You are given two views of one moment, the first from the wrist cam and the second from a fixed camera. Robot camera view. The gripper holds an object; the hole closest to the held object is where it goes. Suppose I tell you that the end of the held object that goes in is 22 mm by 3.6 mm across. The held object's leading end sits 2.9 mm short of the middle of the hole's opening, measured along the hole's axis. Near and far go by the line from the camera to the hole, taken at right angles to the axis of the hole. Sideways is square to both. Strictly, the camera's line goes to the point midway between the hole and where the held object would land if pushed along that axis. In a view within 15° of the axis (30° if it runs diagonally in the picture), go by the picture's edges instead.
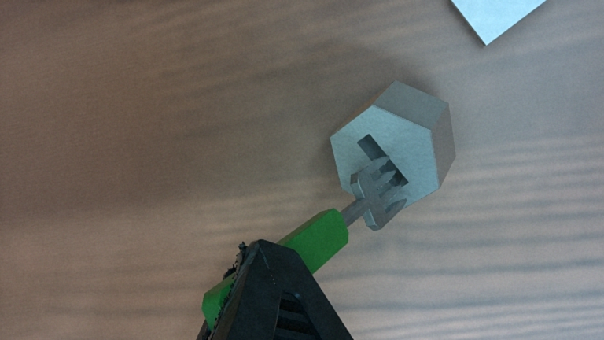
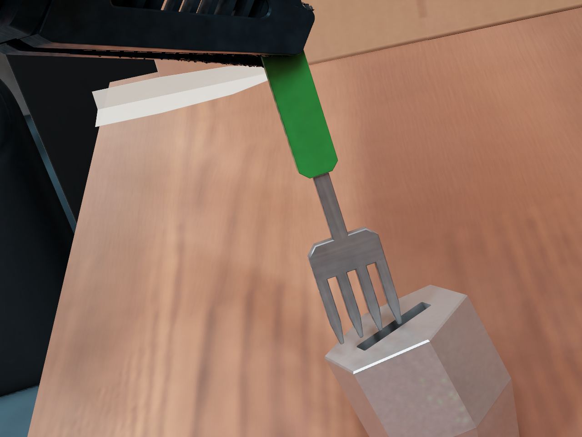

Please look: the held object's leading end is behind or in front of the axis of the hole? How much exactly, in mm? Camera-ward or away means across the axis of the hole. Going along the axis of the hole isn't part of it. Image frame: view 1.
Behind, 1.6 mm

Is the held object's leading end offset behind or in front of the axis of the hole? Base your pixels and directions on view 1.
Behind

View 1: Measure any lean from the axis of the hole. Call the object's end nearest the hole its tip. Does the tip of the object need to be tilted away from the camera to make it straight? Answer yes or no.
no

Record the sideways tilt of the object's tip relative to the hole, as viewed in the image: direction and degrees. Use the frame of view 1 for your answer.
Right, 8.2°

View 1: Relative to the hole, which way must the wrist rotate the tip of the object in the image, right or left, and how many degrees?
Left, 8.2 degrees

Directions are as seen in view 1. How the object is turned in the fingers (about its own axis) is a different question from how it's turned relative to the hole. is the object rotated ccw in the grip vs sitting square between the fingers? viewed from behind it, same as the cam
no

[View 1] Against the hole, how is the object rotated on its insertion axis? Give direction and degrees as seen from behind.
Clockwise 13.7°

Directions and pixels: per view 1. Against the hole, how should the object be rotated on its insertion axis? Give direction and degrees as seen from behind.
Anticlockwise 13.7°

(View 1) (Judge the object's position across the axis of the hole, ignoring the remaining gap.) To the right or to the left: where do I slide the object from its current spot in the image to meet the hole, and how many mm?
To the left, 7.7 mm

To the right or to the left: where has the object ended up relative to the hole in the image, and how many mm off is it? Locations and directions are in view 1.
To the right, 7.7 mm
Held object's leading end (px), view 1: (394, 179)
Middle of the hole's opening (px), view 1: (382, 162)
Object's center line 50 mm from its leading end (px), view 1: (340, 222)
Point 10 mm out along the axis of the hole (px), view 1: (374, 173)
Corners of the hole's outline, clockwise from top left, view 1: (356, 142), (369, 133), (409, 182), (395, 190)
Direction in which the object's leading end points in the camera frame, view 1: [0.49, -0.26, 0.83]
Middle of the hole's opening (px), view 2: (393, 325)
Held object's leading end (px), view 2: (370, 332)
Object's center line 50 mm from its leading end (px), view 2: (321, 179)
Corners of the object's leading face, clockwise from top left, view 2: (338, 341), (400, 319), (403, 323), (340, 345)
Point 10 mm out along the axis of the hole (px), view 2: (378, 298)
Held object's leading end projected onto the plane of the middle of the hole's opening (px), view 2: (374, 340)
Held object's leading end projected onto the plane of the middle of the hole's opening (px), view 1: (396, 175)

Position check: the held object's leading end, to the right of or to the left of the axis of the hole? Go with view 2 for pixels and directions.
Left

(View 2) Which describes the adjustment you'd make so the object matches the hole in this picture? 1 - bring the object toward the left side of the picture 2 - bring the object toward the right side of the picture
2
